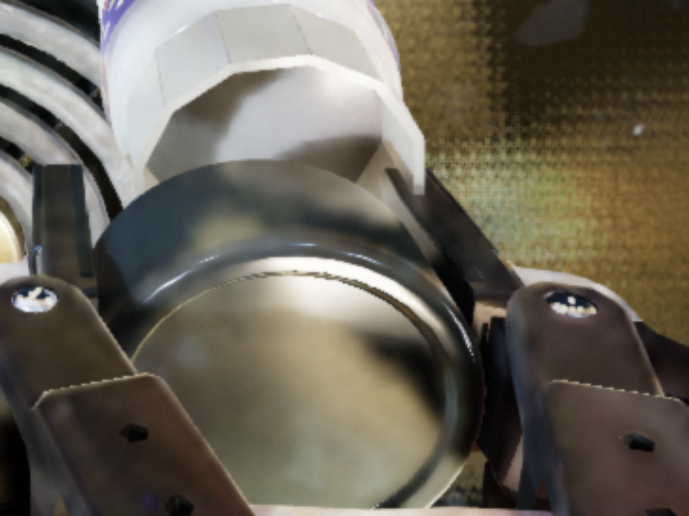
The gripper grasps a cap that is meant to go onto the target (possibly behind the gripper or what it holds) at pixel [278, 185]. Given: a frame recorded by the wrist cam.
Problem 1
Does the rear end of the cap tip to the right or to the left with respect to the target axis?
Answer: Right

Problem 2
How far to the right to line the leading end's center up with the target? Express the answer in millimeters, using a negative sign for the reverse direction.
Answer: 8.0

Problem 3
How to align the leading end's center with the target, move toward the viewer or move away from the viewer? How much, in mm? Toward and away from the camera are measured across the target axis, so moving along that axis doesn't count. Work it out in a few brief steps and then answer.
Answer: Leading end at [248, 307], target at [278, 185]
Gap along the axis ≈ 10.9 mm
Pushed straight on, it lands at [236, 257]
Its miss has a component of 60.5 px away from the viewer
Scale that way ≈ 6.14 px/mm
Offset = 60.5 / 6.14 = 9.9 mm
Answer: 9.9 mm toward

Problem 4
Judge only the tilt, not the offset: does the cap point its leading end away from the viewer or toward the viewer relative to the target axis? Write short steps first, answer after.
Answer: Leading end at [248, 307]
20 mm back along its center line: [280, 409]
If it were straight, that would be at [274, 418]
The difference has a component of 7.1 px toward the viewer
At about 6.8 px/mm, that's 7.1 / 6.8 = 1.0 mm
Its rear end leans asin(1.0 / 20) = 3° that way, so its leading end points away from the viewer
Answer: Away
